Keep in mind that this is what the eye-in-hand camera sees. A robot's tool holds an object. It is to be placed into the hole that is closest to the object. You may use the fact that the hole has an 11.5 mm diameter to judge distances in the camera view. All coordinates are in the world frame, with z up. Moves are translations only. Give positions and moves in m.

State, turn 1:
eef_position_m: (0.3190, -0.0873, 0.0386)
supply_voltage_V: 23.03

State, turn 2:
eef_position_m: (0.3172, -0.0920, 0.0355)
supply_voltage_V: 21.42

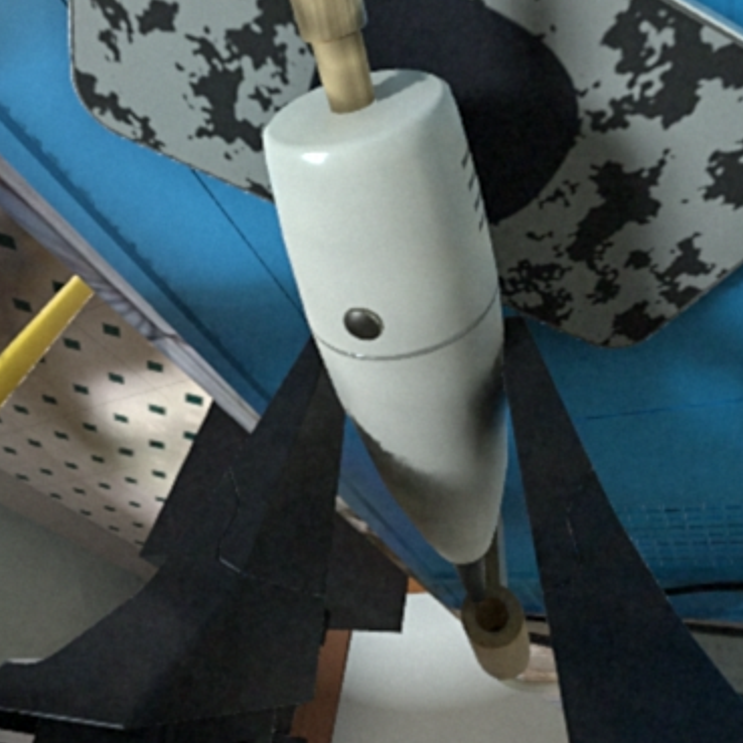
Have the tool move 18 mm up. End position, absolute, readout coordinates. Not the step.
(0.3172, -0.0920, 0.0535)
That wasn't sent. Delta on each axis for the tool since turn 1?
(-0.0018, -0.0047, -0.0031)
